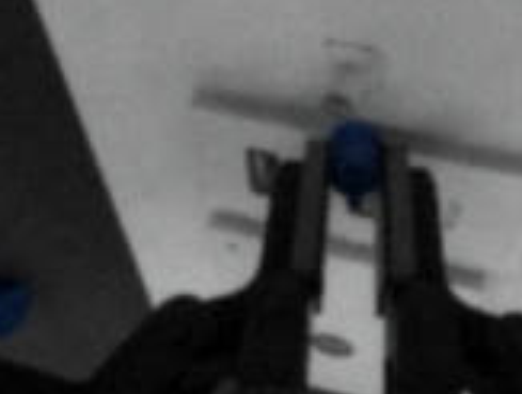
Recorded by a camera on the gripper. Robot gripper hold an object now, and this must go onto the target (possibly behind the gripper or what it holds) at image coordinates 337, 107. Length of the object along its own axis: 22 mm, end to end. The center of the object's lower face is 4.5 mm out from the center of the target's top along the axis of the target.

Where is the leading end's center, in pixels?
[354, 137]
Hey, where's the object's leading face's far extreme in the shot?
[348, 153]
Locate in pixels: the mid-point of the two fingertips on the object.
[354, 184]
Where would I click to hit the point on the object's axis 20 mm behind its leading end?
[352, 198]
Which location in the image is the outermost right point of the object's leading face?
[380, 142]
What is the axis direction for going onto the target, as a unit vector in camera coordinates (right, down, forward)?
[0.23, -0.69, 0.69]
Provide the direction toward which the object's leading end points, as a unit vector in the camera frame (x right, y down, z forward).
[0.04, -0.76, 0.65]
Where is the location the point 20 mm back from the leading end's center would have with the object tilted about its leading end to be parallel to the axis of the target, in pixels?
[336, 193]
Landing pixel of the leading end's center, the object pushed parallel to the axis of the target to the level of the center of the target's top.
[358, 126]
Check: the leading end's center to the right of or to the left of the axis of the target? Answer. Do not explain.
Right
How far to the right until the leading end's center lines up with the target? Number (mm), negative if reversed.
-7.2
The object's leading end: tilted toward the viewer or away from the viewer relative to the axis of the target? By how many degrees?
Toward, 1 degree
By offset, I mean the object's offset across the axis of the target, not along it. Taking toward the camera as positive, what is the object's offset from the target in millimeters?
-3.9 mm
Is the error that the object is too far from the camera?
Yes
